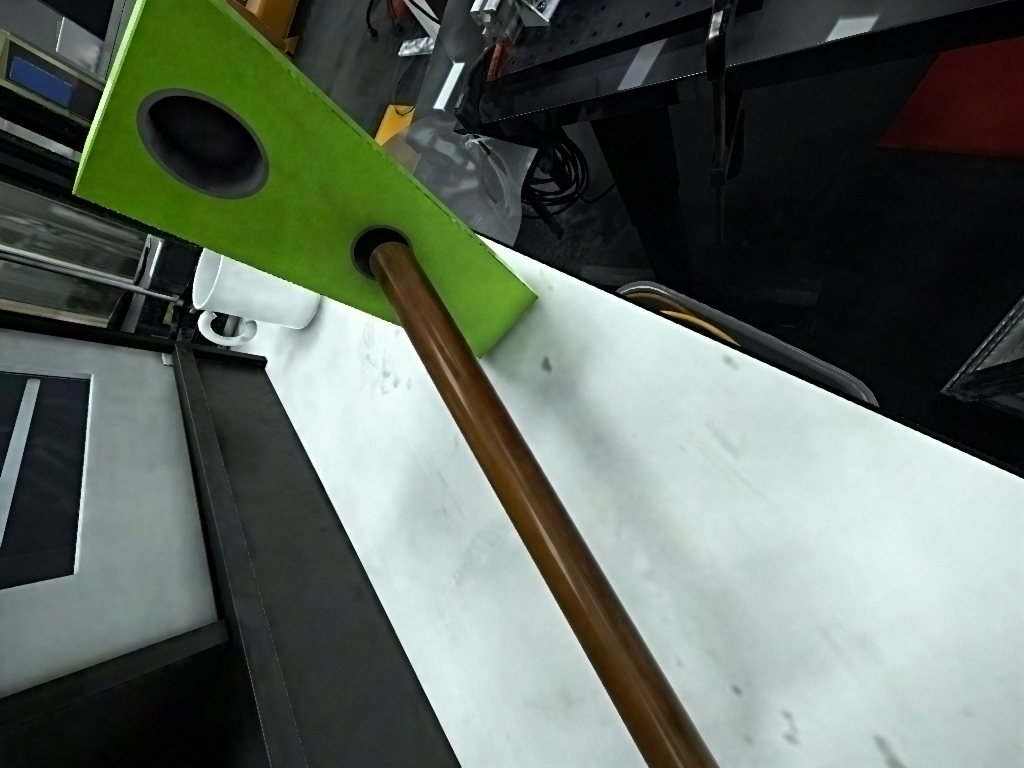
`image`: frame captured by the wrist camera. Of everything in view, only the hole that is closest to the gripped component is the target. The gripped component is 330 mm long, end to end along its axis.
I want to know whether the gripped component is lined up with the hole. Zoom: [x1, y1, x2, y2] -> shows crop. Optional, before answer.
[330, 210, 500, 380]
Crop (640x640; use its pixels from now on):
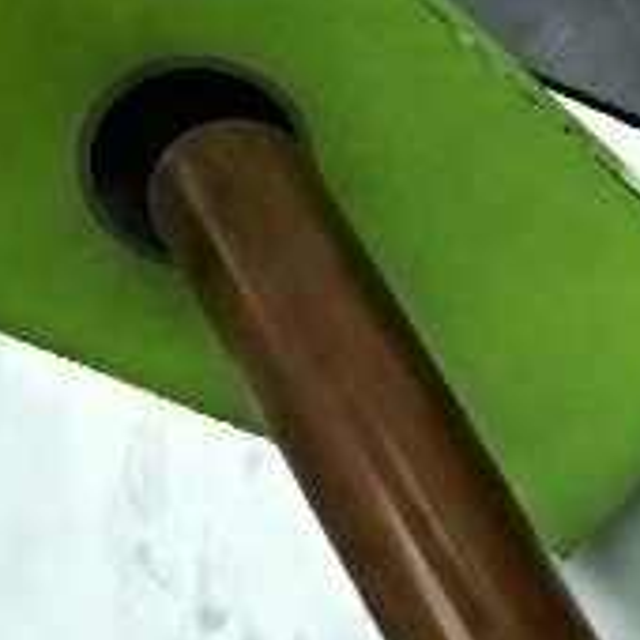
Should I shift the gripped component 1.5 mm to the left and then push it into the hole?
Not yet. Swing the gripped component's rear end 8° toward the viewer, pivoting on its leading end. Then make that move, and guide it straight in.
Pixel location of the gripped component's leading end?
[227, 180]
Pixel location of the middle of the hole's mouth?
[202, 169]
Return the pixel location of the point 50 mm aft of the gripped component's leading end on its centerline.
[454, 571]
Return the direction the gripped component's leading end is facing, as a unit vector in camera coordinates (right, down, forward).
[-0.51, -0.79, 0.35]
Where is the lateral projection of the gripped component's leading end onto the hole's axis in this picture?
[213, 187]
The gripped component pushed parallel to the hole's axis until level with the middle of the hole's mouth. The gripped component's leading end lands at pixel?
[216, 162]
